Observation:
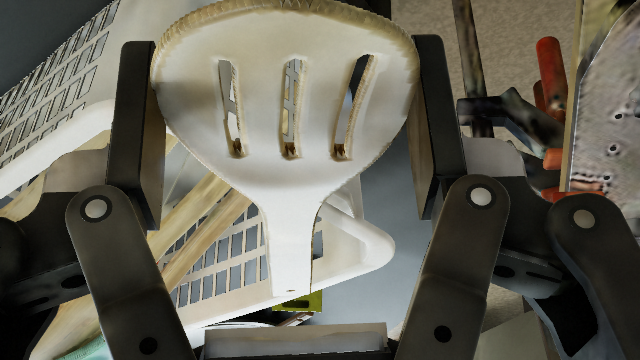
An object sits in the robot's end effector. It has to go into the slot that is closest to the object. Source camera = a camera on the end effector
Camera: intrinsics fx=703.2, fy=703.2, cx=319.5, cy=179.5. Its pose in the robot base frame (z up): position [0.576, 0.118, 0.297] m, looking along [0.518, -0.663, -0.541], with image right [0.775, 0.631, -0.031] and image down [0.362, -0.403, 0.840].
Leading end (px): [290, 290]
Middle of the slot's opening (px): [295, 303]
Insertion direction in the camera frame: [-0.02, 0.18, 0.98]
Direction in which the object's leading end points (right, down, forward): [-0.05, 0.32, 0.95]
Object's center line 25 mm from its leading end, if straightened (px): [289, 289]
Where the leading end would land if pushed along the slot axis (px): [296, 297]
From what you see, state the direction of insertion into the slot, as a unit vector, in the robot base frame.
[0.56, -0.74, -0.38]
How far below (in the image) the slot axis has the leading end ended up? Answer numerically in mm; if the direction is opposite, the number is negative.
-6.1
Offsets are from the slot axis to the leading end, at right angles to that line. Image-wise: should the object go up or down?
Down
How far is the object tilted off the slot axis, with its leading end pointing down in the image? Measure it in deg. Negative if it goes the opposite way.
+8
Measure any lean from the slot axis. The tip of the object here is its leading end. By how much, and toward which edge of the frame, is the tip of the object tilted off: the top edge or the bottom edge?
8° toward the bottom edge
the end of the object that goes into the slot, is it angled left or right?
left
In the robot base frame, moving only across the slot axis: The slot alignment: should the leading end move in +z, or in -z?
+z
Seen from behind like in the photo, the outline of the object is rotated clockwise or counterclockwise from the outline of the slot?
counterclockwise
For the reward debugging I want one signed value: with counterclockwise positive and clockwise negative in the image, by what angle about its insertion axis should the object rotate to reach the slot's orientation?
-5°
